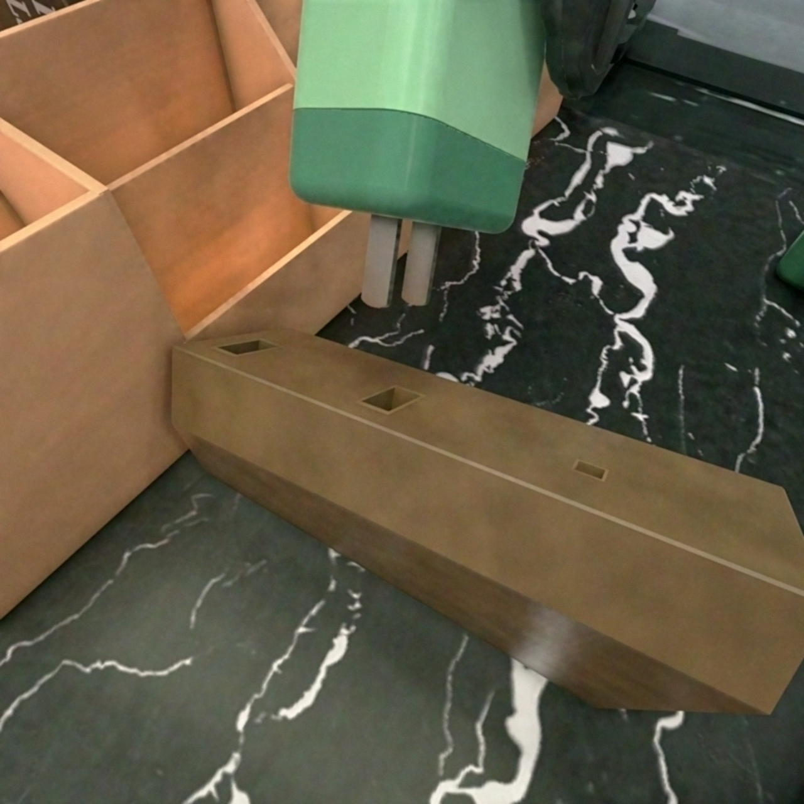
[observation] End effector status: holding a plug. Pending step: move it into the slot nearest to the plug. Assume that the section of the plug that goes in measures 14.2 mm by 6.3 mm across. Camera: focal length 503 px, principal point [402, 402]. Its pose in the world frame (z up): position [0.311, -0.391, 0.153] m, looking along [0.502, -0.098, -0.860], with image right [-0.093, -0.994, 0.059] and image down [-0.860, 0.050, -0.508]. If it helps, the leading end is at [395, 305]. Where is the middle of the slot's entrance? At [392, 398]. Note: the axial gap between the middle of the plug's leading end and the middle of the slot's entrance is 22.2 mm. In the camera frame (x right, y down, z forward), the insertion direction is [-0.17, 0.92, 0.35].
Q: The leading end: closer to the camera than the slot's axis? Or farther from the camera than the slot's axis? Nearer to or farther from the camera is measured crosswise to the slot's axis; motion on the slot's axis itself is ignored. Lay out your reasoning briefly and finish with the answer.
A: Leading end at [395, 305], slot at [392, 398]
Gap along the axis ≈ 22.2 mm
Pushed straight in, it lands at [378, 409]
Its miss has a component of 13.4 px closer to the camera
Scale that way ≈ 1.62 px/mm
Offset = 13.4 / 1.62 = 8.3 mm
So: Closer

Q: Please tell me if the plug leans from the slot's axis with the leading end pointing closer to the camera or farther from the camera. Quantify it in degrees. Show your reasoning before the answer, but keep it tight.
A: If it were straight, the plug would be seen about 80° from end-on
It's seen about 81° from end-on
Its rear end leans 81 - 80 = 1° farther from the camera, so its leading end points closer to the camera
So: Closer, 1°

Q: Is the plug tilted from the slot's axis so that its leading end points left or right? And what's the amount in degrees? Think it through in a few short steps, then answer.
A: Leading end at [395, 305]
30 mm back along its center line: [419, 136]
If it were straight, that would be at [423, 136]
The difference has a component of 3.7 px left
At about 5.69 px/mm, that's 3.7 / 5.69 = 0.7 mm
Its rear end leans asin(0.7 / 30) = 1° that way, so its leading end points right
So: Right, 1°

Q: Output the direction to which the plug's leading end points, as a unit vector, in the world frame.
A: [-0.62, 0.16, -0.77]

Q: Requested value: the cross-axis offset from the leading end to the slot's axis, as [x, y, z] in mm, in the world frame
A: [5.8, -3.6, -5.4]

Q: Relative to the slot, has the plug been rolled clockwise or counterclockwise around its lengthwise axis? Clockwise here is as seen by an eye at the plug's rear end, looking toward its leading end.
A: Clockwise

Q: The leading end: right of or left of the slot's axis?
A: Left

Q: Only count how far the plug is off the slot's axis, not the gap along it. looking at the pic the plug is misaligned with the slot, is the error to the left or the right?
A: to the left

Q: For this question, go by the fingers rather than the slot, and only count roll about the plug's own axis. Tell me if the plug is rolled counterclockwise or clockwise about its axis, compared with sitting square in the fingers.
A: Clockwise
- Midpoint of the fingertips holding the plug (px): [451, 57]
